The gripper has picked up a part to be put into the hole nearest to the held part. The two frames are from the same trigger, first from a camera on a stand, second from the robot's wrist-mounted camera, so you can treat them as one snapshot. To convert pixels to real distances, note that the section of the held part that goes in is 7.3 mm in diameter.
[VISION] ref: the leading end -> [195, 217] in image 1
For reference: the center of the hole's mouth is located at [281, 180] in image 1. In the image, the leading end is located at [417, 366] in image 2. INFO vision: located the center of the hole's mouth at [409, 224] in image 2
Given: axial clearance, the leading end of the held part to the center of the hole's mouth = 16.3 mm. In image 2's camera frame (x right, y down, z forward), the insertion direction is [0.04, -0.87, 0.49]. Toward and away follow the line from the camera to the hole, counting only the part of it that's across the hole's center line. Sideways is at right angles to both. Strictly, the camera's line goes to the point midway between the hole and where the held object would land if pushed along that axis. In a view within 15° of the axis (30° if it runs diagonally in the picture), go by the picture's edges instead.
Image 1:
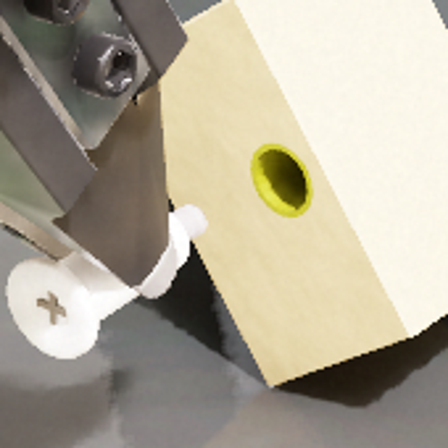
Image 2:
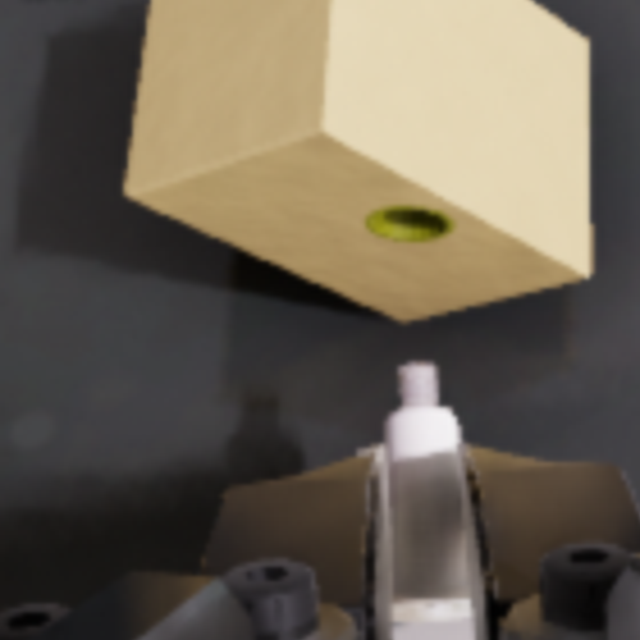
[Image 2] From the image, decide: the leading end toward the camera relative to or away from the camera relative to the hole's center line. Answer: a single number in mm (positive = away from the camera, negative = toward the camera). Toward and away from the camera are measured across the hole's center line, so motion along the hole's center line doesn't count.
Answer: -2.5
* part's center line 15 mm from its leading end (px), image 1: [104, 275]
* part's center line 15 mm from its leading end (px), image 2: [425, 518]
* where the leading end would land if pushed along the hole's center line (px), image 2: [423, 215]

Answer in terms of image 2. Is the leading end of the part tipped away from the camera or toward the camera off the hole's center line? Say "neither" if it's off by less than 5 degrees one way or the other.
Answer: neither

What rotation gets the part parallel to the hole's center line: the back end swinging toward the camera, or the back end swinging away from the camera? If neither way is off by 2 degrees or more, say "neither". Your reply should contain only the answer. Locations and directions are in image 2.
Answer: neither

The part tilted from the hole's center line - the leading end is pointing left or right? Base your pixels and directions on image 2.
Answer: left

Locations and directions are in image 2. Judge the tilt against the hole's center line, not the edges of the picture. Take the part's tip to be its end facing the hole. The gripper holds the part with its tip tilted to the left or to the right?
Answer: The tip is tilted to the left.
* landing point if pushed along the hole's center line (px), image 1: [291, 166]
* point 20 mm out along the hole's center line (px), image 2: [400, 410]
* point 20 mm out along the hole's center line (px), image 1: [160, 245]
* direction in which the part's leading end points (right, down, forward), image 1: [0.44, -0.35, 0.83]
